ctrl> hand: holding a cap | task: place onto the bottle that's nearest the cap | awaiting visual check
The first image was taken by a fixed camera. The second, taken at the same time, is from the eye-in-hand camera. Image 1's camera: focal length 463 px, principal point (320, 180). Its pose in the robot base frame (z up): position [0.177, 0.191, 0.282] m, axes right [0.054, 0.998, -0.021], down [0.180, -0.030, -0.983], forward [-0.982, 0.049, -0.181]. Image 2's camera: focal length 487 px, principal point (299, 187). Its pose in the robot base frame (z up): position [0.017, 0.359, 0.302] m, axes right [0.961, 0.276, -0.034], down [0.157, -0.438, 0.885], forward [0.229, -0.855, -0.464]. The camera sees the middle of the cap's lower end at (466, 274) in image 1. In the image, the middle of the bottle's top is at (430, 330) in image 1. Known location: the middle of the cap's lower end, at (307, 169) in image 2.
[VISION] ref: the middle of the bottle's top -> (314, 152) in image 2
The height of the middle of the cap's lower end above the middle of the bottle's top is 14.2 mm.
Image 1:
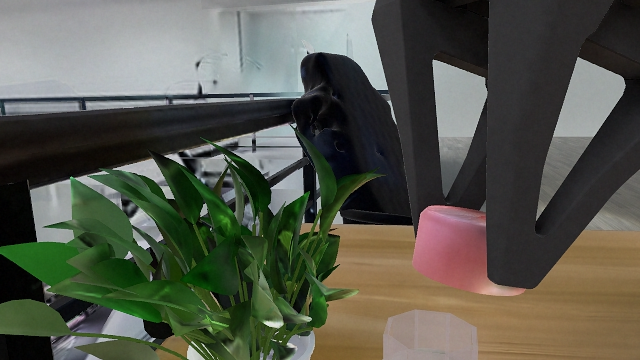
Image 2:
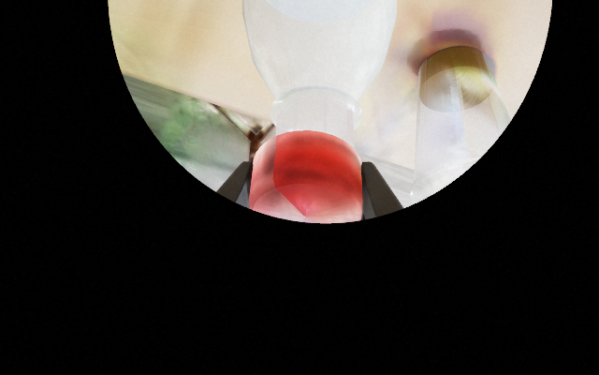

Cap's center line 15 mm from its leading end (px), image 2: (306, 210)
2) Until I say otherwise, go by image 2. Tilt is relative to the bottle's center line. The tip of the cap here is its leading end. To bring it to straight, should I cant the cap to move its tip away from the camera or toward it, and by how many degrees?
Tip toward the camera, 10°
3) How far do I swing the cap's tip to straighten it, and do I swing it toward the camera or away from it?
10°, toward the camera
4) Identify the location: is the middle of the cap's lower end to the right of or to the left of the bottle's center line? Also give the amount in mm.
Left, 2 mm
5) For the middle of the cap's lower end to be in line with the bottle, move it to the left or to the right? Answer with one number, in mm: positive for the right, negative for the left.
2
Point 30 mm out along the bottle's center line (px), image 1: (432, 229)
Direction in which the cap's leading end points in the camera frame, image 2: [0.03, -0.79, 0.61]
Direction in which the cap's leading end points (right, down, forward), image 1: [-0.15, 0.98, 0.13]
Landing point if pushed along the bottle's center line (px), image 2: (308, 129)
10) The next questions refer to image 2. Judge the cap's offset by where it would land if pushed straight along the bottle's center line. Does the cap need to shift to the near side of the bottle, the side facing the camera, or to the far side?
far
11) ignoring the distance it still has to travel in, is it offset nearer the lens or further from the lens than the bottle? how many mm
nearer the lens, 13 mm
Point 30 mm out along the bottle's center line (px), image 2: (312, 236)
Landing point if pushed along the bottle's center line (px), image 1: (465, 319)
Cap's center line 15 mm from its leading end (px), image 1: (476, 224)
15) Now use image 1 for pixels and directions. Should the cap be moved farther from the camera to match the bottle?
No
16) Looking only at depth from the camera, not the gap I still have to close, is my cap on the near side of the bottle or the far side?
It's on the far side.
